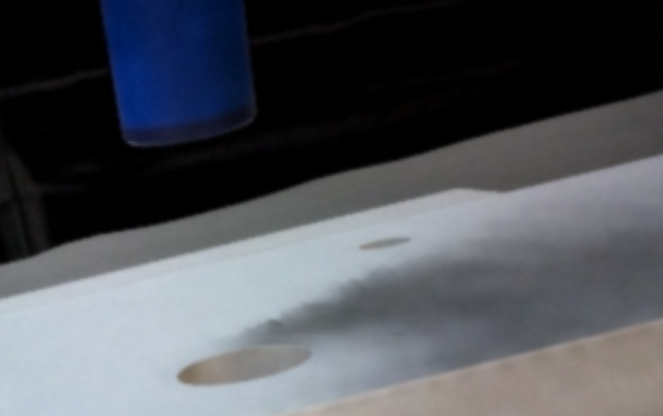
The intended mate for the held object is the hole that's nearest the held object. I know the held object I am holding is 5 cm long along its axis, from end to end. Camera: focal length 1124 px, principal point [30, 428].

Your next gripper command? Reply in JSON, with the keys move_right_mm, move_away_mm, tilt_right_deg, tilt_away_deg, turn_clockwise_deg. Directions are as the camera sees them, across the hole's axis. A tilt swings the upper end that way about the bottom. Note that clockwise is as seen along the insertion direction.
{"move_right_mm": 1.3, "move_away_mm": -2.3, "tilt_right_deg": -2, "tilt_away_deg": 8, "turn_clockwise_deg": 0}
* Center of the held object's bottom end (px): [189, 129]
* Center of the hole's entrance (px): [243, 363]
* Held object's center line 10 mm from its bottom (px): [177, 44]
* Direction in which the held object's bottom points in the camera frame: [0.20, 0.90, 0.39]
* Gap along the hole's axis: 29.6 mm
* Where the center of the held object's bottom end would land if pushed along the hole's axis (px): [232, 361]
